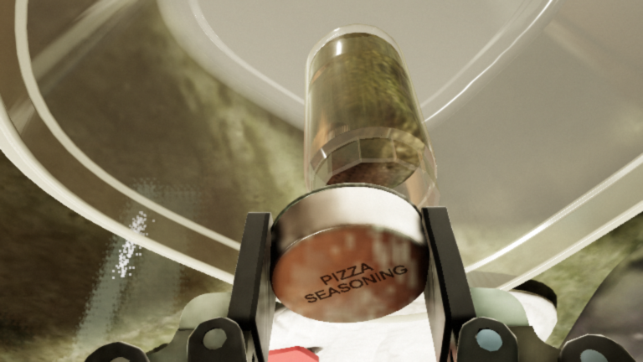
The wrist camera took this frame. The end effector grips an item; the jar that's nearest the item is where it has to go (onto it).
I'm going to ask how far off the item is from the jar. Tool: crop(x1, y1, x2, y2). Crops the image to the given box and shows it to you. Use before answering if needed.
crop(200, 60, 490, 350)
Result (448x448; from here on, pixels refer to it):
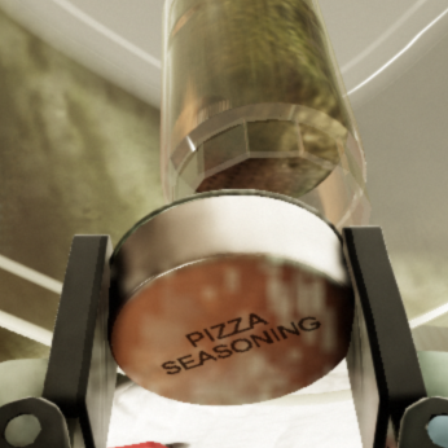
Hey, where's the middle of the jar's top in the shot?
[270, 229]
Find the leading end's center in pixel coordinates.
[227, 275]
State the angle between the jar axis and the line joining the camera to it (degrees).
45°
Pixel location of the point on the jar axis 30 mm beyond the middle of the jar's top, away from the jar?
[290, 361]
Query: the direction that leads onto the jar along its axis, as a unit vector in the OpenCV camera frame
[-0.02, -0.66, 0.75]
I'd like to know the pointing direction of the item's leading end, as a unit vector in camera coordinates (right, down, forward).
[-0.04, -0.67, 0.74]
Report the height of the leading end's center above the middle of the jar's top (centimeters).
0.67 cm
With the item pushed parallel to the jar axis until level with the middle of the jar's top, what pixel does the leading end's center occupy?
[225, 249]
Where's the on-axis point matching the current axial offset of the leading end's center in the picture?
[274, 254]
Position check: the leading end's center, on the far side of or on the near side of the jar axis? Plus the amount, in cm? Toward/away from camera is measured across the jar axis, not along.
far side, 0.42 cm
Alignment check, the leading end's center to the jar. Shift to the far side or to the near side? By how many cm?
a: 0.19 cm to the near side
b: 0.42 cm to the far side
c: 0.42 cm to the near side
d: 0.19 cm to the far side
c
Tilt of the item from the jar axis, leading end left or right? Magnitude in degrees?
left, 1°
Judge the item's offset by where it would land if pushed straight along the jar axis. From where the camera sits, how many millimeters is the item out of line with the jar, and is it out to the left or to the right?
9.0 mm, to the left
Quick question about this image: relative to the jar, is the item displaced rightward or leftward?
It's displaced leftward.
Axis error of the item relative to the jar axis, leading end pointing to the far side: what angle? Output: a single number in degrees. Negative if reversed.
-1
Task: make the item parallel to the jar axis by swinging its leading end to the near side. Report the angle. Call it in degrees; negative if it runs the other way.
-1
